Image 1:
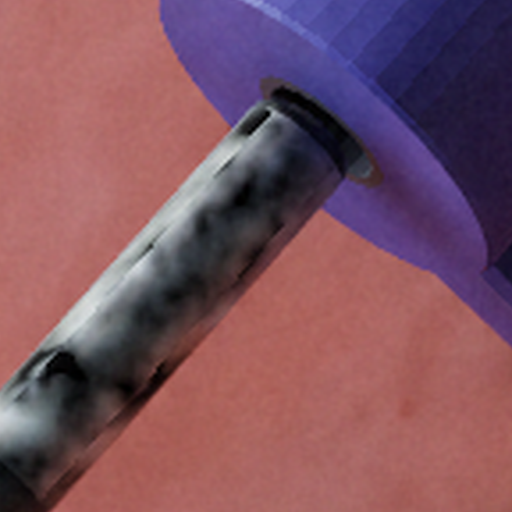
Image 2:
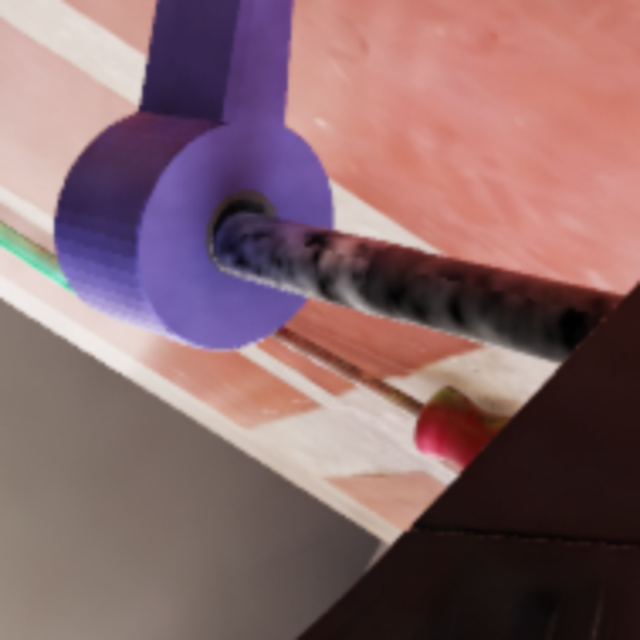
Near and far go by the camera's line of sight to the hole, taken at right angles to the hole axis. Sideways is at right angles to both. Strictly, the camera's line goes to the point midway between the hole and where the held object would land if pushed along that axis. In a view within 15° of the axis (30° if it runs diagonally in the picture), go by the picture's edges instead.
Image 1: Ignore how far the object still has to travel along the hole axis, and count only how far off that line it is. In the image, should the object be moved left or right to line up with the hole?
Right

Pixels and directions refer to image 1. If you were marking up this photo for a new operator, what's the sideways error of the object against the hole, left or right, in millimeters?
Left, 1 mm

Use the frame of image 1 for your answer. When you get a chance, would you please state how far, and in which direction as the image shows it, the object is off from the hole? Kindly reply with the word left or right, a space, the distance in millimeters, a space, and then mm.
left 1 mm

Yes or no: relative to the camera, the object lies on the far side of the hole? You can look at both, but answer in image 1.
No
